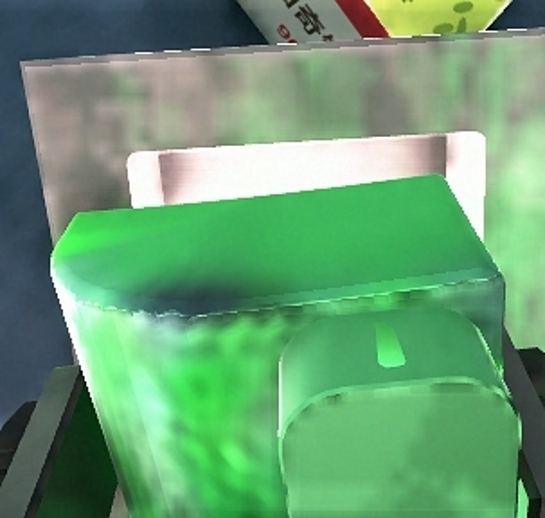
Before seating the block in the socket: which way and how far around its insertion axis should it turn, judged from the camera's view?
clockwise 3°
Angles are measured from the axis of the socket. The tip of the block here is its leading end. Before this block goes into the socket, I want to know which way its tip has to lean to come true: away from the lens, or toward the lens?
Away from the lens
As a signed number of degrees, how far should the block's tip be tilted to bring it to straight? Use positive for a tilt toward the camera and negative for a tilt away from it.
-8°
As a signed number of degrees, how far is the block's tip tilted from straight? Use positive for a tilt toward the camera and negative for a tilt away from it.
+8°
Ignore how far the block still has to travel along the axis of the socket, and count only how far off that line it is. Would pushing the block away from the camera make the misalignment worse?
Yes
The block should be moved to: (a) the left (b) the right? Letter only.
b
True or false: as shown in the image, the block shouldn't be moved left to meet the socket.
True
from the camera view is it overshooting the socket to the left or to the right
to the left
